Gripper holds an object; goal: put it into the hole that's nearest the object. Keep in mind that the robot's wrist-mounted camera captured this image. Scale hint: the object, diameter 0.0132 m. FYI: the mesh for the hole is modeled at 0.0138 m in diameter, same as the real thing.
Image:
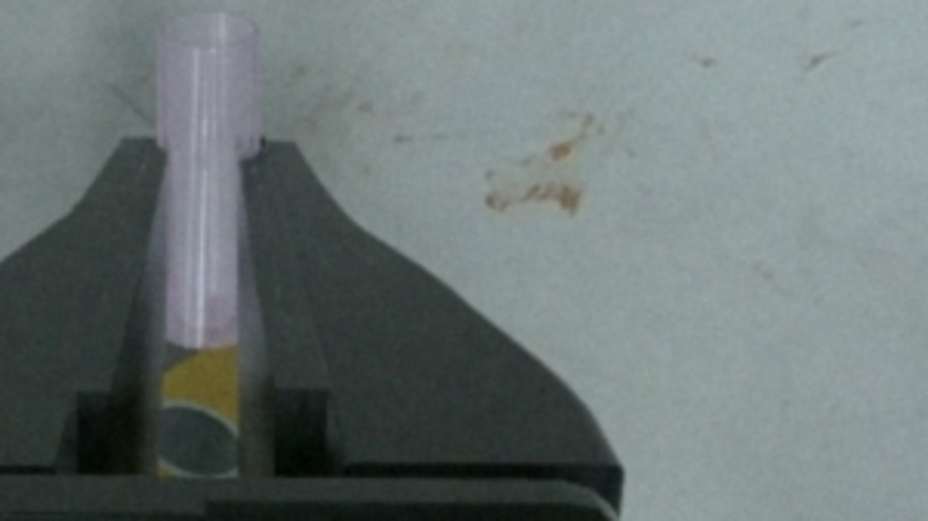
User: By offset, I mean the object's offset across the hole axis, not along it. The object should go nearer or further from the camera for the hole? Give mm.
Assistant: Further, 2.6 mm.

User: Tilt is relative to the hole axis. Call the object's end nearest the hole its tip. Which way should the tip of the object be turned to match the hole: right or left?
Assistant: Left

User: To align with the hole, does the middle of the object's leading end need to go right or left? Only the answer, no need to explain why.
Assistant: right

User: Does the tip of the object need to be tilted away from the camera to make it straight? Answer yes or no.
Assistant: no

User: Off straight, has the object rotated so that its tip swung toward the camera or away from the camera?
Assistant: Away from the camera

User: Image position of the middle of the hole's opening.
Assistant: (193, 440)

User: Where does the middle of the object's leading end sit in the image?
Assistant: (206, 320)

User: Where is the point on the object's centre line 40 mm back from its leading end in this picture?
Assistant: (210, 28)

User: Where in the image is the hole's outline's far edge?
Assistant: (204, 411)

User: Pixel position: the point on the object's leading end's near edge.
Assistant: (195, 349)

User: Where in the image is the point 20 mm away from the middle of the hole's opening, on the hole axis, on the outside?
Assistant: (241, 320)

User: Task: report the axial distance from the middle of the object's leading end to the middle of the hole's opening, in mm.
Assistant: 19.7 mm

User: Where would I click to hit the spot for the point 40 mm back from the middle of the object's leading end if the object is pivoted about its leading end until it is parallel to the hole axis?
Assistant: (313, 42)

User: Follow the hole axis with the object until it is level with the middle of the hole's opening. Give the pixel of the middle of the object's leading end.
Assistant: (160, 439)

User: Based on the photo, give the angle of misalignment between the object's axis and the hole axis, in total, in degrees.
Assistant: 17°
